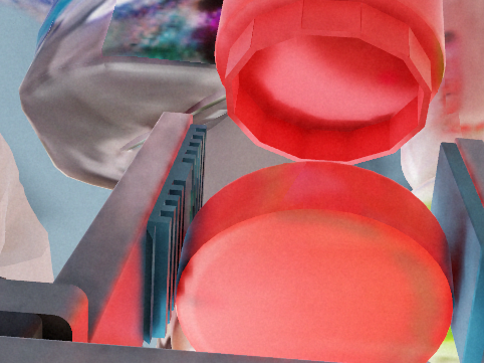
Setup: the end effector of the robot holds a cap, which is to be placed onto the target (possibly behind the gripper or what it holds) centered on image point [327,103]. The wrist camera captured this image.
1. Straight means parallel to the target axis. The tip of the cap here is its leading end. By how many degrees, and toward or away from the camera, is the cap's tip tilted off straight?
15 degrees, away from the camera.

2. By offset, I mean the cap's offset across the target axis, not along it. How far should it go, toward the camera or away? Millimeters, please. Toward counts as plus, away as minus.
+5.0 mm

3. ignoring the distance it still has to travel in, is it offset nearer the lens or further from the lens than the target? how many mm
further from the lens, 5.0 mm

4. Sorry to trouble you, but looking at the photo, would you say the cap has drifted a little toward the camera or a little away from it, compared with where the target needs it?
away
